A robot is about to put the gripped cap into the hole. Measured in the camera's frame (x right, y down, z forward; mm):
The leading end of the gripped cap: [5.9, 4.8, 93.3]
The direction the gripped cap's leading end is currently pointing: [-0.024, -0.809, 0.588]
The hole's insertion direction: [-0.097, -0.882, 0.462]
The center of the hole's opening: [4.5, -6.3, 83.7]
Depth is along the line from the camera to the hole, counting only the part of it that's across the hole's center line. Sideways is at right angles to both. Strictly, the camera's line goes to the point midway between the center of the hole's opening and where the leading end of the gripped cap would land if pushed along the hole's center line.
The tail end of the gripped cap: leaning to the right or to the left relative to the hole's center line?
left
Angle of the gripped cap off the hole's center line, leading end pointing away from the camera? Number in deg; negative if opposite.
9
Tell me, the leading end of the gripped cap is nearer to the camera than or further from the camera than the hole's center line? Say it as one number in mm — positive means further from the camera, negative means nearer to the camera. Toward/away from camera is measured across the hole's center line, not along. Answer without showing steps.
14
